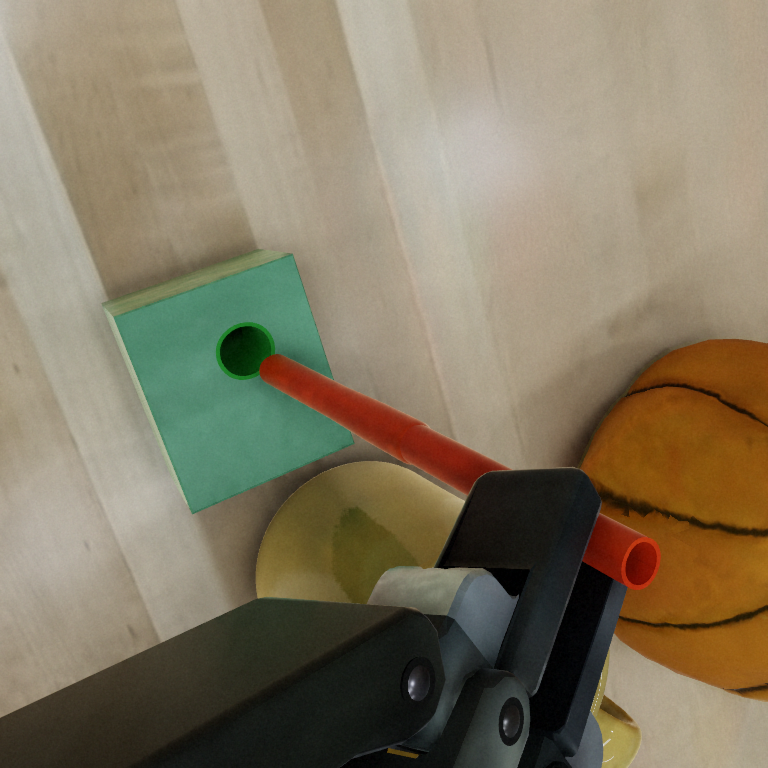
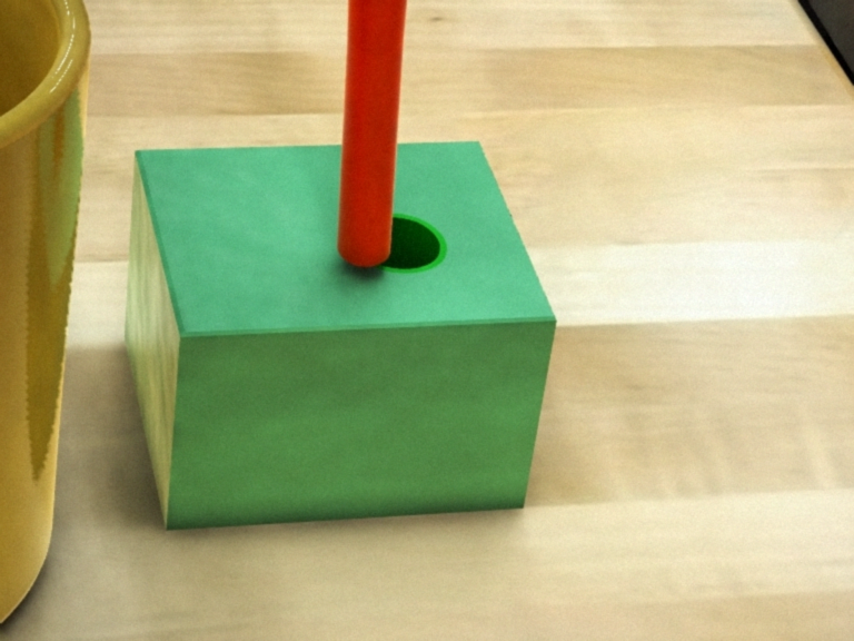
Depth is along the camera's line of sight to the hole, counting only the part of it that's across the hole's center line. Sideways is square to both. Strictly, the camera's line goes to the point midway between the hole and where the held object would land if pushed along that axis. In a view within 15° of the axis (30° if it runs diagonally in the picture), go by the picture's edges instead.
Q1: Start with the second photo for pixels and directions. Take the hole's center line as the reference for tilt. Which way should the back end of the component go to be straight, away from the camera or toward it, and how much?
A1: Away from the camera, 6 degrees.
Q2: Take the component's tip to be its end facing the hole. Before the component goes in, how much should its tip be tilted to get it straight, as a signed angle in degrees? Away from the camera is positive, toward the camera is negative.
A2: -6°
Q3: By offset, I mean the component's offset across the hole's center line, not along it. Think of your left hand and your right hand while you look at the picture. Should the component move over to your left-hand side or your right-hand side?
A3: It should move over to the right-hand side.
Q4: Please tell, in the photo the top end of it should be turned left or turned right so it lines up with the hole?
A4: right
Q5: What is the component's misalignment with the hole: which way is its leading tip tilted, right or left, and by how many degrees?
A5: Right, 3 degrees
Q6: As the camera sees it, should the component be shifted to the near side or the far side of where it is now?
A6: the far side
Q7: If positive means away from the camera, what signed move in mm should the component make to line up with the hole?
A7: +8 mm
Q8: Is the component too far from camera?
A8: No
